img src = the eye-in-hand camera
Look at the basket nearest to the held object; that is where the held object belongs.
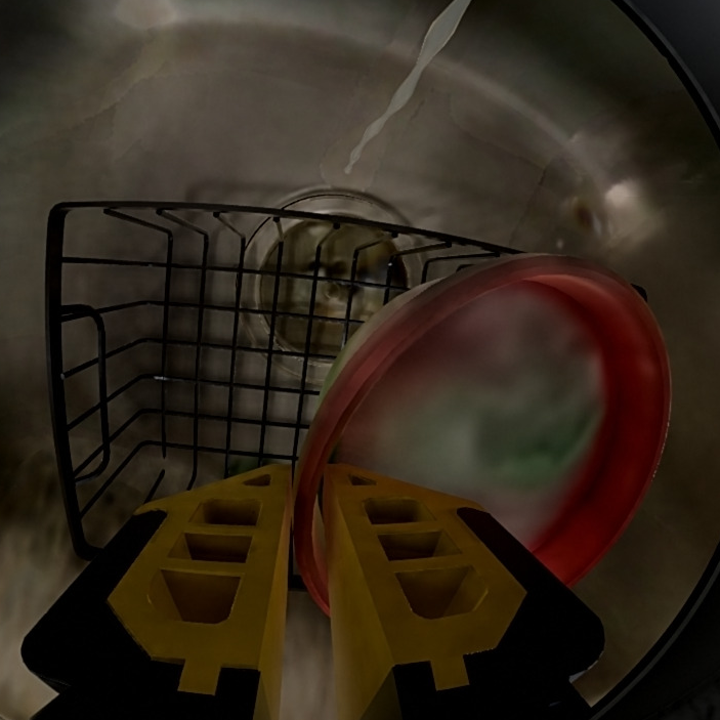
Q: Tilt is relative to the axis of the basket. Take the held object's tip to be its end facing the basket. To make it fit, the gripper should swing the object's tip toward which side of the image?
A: Right
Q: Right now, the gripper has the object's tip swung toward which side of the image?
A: Left
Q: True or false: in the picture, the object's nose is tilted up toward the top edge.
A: True
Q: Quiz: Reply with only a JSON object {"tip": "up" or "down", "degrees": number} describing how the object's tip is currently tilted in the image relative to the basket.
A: {"tip": "up", "degrees": 1.6}
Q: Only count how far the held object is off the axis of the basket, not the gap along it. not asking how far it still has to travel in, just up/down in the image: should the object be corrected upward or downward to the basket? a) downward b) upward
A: a
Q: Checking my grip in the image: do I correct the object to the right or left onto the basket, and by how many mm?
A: Left, 26 mm
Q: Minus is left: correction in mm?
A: -26 mm
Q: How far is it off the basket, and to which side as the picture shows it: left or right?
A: 26 mm to the right
